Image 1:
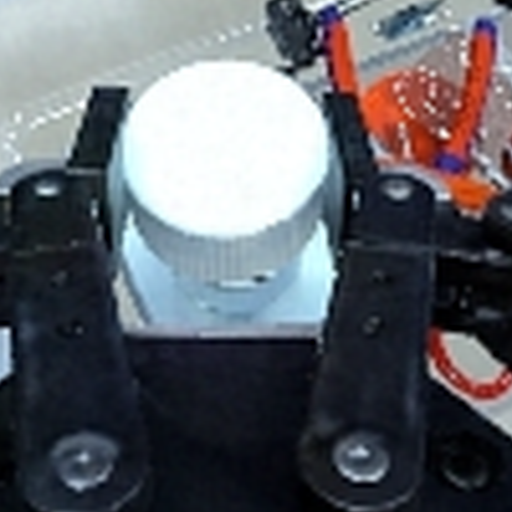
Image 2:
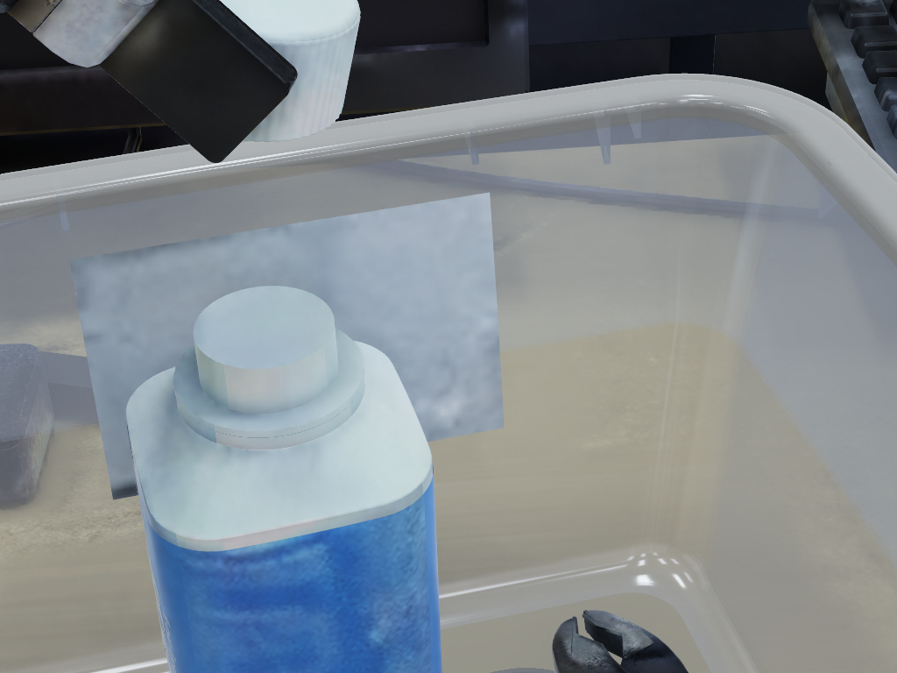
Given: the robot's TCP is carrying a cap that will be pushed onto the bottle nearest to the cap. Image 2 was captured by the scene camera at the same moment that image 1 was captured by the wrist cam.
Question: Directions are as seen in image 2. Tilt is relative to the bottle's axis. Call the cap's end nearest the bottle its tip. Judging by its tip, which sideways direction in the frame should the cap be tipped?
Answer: Right
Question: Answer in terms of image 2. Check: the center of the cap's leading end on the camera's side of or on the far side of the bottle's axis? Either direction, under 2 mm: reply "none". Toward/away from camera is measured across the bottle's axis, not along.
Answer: far side
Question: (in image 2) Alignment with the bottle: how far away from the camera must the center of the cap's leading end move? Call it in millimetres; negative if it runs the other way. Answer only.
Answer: -6.0
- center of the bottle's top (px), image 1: (238, 234)
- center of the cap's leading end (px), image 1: (227, 193)
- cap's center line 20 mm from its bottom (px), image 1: (224, 142)
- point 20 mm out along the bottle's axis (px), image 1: (243, 217)
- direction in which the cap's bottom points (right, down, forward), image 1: [-0.03, 0.52, 0.86]
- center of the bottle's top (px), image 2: (263, 326)
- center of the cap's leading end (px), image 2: (233, 86)
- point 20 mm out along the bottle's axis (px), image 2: (254, 241)
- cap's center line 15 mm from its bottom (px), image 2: (246, 13)
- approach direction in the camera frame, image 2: [0.03, 0.81, 0.59]
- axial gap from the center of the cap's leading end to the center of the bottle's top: 50.3 mm
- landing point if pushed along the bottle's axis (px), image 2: (259, 308)
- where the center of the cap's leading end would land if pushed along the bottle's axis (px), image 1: (217, 243)
